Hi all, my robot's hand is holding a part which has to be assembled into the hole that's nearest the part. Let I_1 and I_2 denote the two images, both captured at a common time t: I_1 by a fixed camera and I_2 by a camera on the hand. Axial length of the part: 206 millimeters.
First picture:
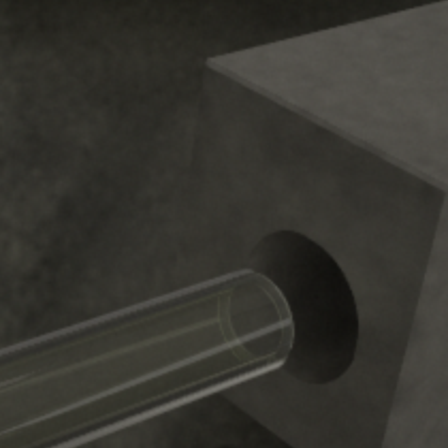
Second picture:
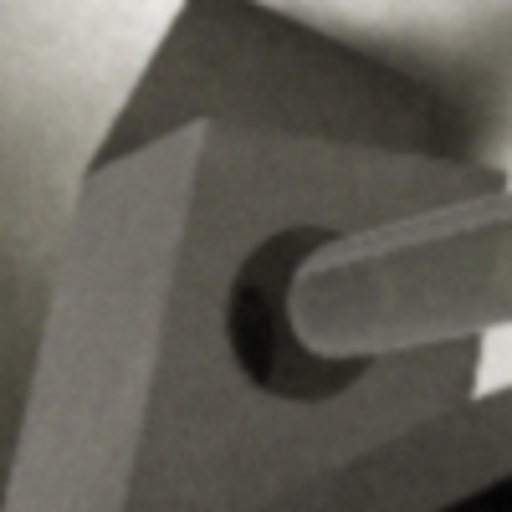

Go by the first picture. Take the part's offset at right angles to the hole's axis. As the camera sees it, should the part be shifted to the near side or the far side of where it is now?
the near side
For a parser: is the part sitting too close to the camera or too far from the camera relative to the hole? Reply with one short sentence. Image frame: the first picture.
It is too far from the camera.
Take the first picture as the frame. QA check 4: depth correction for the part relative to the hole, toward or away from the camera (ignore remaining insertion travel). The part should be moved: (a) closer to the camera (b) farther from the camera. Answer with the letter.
a
